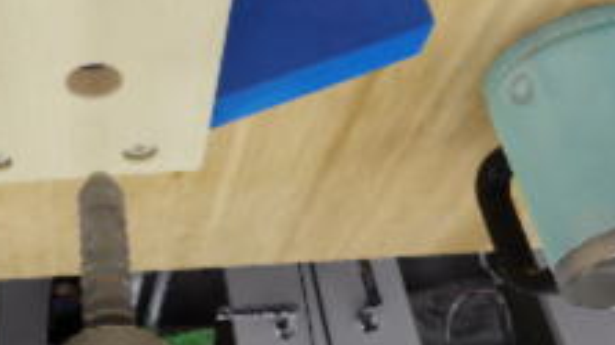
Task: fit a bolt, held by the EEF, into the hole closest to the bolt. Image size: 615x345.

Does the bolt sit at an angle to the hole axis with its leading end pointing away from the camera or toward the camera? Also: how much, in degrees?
away, 17 degrees
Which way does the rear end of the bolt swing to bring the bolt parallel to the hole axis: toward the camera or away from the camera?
away
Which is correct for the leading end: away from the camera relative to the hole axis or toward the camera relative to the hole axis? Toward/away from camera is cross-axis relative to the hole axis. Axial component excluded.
toward
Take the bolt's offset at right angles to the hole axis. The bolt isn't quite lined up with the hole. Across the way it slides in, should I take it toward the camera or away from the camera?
away
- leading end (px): (99, 181)
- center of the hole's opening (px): (94, 82)
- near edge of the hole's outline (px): (92, 65)
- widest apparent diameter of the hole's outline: 55 px
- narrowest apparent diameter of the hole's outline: 32 px
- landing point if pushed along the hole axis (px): (91, 70)
